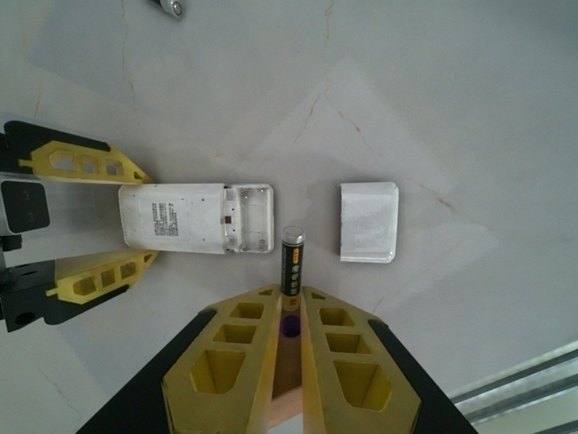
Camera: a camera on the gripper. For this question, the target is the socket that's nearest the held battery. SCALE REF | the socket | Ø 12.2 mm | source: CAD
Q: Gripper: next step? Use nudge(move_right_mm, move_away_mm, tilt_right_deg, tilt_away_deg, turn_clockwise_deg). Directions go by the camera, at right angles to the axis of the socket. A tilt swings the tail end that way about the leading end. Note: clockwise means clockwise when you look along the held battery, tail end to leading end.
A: nudge(-0.7, -1.6, -7, -4, 0)
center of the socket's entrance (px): (291, 325)
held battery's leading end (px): (290, 304)
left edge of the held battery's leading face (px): (280, 305)
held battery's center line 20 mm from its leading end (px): (291, 275)
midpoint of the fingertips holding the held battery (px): (290, 290)
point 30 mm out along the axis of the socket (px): (286, 289)
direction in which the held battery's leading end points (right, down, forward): [-0.03, 0.92, 0.40]

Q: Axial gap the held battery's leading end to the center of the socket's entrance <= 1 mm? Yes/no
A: no
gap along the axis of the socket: 16.3 mm
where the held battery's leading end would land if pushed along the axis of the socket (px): (292, 322)
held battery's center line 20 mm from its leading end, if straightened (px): (286, 277)
